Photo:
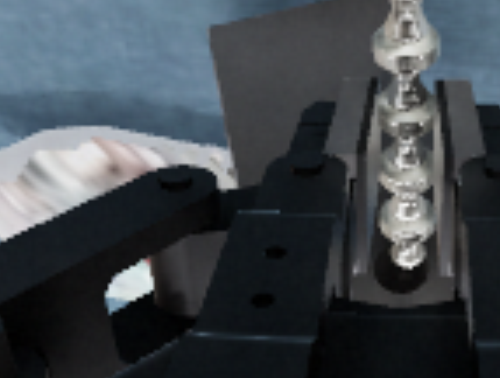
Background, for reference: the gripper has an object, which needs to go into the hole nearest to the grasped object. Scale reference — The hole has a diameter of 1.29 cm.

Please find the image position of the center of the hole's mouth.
(401, 268)
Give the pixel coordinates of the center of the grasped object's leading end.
(408, 257)
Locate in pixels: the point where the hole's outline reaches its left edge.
(373, 268)
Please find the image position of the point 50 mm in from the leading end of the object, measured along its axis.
(406, 91)
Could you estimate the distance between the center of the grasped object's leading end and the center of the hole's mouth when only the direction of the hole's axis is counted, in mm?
3 mm
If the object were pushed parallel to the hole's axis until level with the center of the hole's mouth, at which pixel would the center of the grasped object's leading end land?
(408, 261)
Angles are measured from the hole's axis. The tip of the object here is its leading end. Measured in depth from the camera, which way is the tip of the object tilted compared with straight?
Toward the camera
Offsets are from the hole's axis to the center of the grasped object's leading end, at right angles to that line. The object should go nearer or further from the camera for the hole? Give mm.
Nearer, 2 mm.
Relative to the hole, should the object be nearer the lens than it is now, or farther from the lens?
Nearer
